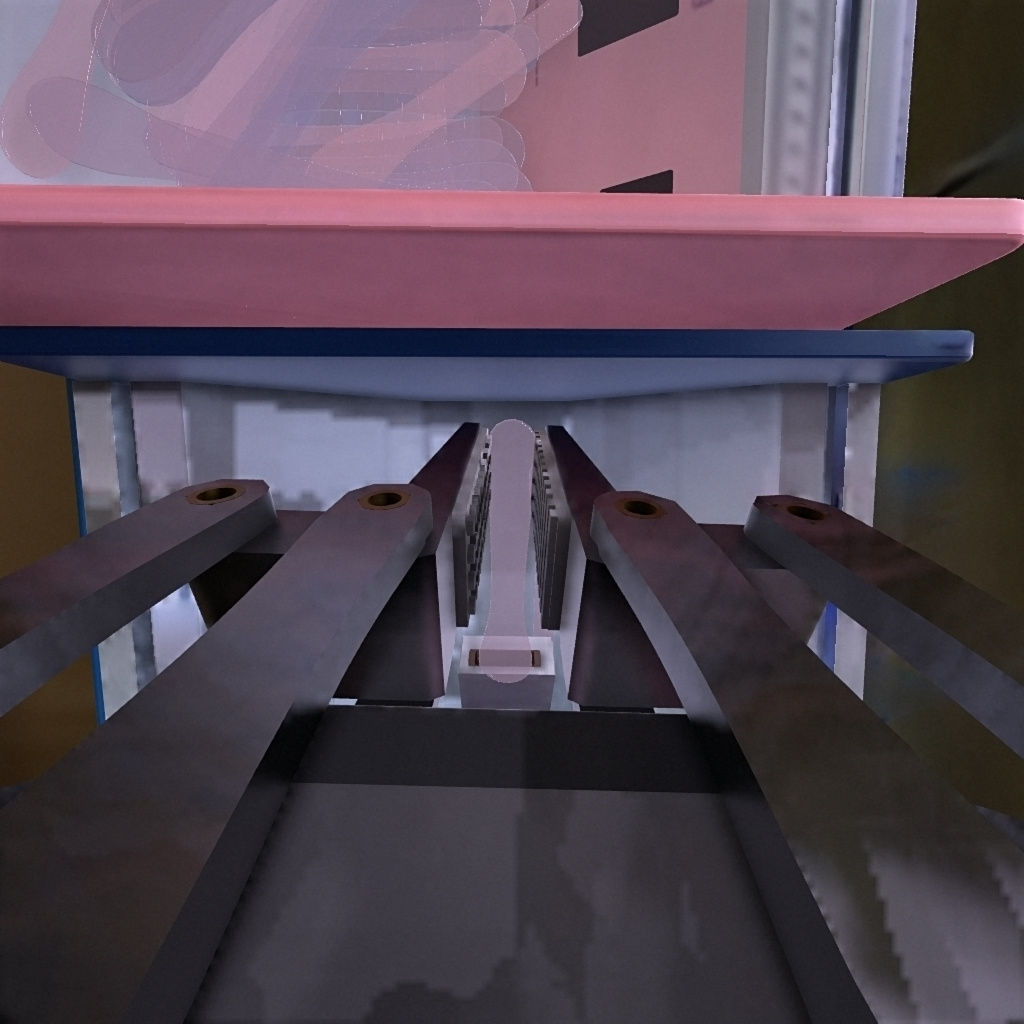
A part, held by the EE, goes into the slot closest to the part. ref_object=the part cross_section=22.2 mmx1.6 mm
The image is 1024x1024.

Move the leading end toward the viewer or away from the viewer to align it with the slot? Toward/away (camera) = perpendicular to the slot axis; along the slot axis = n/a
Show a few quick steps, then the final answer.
Leading end at [504, 681], slot at [504, 657]
Gap along the axis ≈ 1.4 mm
Pushed straight in, it lands at [504, 683]
Its miss has a component of 25.1 px toward the viewer
Scale that way ≈ 2.03 px/mm
Offset = 25.1 / 2.03 = 12.4 mm
Answer: Away
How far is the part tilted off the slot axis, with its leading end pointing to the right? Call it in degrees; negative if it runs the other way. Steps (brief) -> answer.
Leading end at [504, 681]
50 mm back along its center line: [507, 606]
If it were straight, that would be at [506, 607]
The difference has a component of 1.0 px to the right
At about 2.74 px/mm, that's 1.0 / 2.74 = 0.4 mm
Its rear end leans asin(0.4 / 50) = 0° that way
Answer: 0
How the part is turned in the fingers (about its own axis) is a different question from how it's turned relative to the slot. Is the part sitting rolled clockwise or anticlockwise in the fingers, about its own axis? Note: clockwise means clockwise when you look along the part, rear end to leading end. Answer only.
Clockwise
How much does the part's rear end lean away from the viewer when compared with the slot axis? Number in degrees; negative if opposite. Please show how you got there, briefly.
If it were straight, the part would be seen about 30° from end-on
It's seen about 30° from end-on
Its rear end leans 30 - 30 = 0°
Answer: 0
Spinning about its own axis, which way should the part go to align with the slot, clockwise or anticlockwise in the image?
It should go anticlockwise.
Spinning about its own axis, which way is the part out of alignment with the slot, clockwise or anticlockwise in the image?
It's out clockwise.
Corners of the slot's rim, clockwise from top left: [475, 650], [534, 651], [534, 665], [474, 664]
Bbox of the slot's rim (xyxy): [474, 650, 534, 665]
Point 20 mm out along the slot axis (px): [505, 631]
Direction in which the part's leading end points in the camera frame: [-0.03, 0.81, 0.59]
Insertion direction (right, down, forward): [-0.02, 0.80, 0.60]
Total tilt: 1 degree
